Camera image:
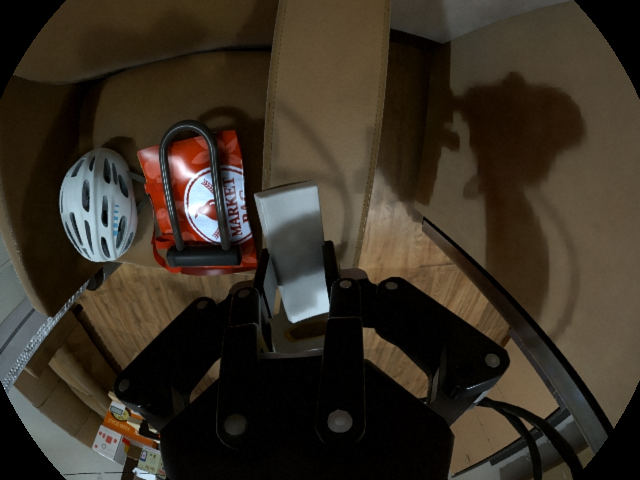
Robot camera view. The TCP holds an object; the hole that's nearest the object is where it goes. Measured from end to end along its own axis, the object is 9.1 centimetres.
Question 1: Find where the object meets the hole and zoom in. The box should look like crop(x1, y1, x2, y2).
crop(180, 150, 410, 380)
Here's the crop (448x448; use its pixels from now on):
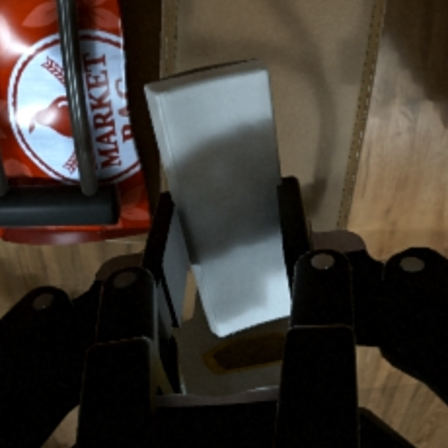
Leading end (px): (254,320)
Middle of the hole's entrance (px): (259,350)
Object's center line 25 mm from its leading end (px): (243,269)
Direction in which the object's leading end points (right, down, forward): [0.11, 0.85, 0.52]
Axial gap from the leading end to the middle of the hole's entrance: 0.0171 m
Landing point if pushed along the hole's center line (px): (251,352)
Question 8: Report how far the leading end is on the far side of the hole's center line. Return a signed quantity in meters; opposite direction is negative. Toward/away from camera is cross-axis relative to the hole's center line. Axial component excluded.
-0.0012
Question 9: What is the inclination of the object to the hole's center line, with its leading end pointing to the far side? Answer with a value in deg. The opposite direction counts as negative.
7
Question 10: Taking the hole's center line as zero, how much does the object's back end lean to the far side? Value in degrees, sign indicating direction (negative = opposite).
-7
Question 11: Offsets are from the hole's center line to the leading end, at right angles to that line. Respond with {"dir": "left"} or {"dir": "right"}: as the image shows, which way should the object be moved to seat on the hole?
{"dir": "right"}
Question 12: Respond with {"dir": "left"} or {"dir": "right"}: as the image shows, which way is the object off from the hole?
{"dir": "left"}
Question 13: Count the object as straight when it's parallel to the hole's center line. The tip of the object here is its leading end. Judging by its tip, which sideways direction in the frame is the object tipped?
Right
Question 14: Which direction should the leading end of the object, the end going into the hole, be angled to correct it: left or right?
left
